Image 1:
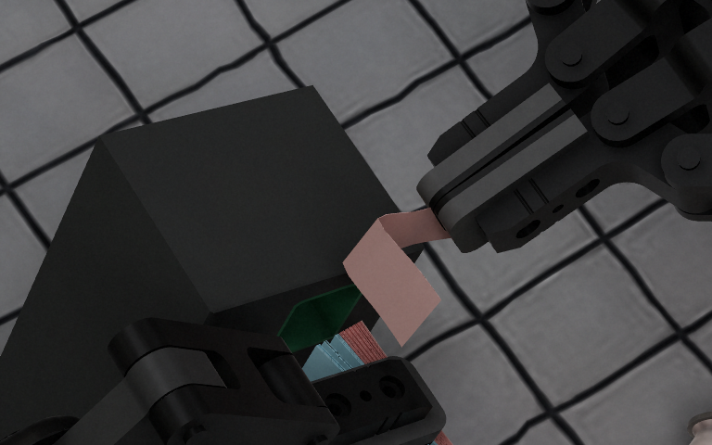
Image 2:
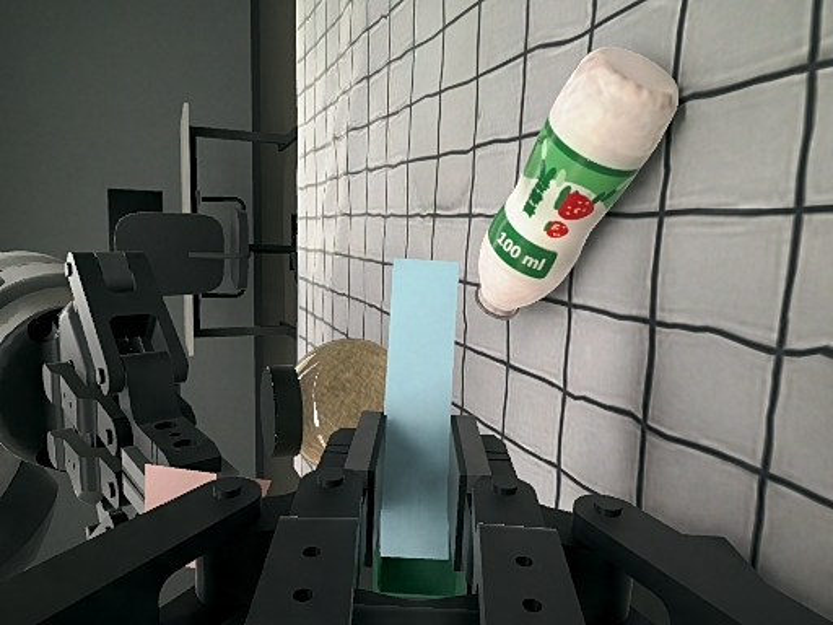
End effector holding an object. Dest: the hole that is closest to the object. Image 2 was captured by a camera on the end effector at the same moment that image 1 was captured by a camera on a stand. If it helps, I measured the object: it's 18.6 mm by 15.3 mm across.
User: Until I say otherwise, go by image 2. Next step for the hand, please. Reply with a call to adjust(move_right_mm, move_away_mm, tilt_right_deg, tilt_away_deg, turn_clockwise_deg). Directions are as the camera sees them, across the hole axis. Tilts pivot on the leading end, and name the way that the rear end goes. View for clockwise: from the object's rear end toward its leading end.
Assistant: adjust(3.0, 5.3, 1, -11, 0)
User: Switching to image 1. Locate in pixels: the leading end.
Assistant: (325, 352)
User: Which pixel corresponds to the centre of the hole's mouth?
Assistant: (315, 321)
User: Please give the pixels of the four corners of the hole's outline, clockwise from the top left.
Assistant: (298, 302), (367, 281), (331, 338), (264, 360)
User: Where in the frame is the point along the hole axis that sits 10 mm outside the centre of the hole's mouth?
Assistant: (336, 353)
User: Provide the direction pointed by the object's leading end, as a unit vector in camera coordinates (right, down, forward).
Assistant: [-0.66, -0.70, 0.27]
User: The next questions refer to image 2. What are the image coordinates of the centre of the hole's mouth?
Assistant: (421, 569)
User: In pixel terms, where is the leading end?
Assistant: (412, 545)
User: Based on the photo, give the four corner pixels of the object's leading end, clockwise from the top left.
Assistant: (380, 533), (444, 536), (448, 559), (376, 556)
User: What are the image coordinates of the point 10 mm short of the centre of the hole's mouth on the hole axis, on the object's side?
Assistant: (424, 536)
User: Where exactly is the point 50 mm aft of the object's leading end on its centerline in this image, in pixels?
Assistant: (422, 356)
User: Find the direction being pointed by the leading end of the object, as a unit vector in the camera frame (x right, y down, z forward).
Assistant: [-0.05, 1.00, 0.00]
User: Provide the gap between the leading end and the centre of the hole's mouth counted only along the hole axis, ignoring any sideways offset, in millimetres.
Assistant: 10.3 mm
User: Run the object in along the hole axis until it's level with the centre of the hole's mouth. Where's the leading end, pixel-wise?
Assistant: (410, 580)
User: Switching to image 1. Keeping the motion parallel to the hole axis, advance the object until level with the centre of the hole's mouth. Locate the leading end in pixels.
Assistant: (303, 319)
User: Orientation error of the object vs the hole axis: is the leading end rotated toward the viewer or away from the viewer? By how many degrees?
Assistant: Toward, 7°
